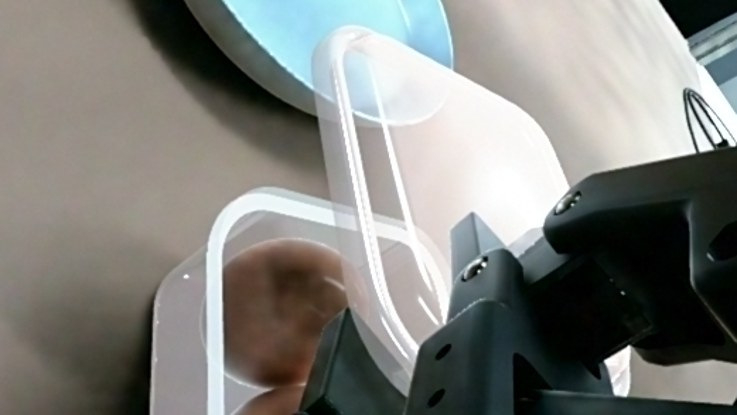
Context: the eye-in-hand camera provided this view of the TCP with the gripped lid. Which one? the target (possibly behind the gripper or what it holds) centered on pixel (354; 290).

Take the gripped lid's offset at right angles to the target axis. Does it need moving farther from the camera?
No.

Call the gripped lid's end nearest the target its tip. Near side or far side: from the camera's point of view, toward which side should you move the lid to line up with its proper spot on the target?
Near side

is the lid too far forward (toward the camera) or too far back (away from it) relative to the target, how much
too far back, 7 mm

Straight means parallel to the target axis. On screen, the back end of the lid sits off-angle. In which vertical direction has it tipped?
Up

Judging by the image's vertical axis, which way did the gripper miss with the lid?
Up

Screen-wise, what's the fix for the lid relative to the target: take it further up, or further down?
Take it further down on the screen.

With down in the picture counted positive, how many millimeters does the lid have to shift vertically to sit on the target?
3 mm
